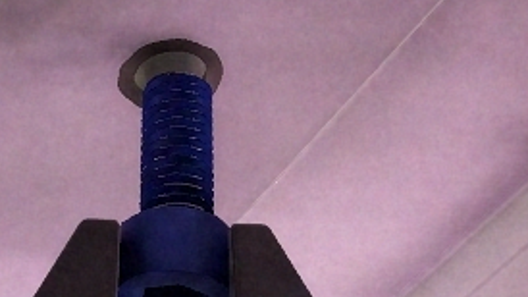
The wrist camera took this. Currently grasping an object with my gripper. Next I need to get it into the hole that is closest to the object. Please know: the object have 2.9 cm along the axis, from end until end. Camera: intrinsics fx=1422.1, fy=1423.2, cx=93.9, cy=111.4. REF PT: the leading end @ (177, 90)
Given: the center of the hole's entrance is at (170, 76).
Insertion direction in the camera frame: [-0.10, -0.75, 0.65]
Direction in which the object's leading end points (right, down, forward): [0.06, -0.79, 0.61]
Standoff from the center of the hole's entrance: 3.9 mm
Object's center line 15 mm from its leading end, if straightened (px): (196, 191)
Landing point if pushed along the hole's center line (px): (173, 66)
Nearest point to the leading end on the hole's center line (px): (175, 100)

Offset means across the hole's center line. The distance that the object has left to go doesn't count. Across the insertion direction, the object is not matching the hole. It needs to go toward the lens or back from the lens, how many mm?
Back from the lens, 1.7 mm.

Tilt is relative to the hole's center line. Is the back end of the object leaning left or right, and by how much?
Left, 10°

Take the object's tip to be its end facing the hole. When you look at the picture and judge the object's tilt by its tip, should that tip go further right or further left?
The tip should go further left.

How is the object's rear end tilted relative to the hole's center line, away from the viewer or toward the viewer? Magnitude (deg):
2 degrees away

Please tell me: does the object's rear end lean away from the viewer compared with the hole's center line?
Yes
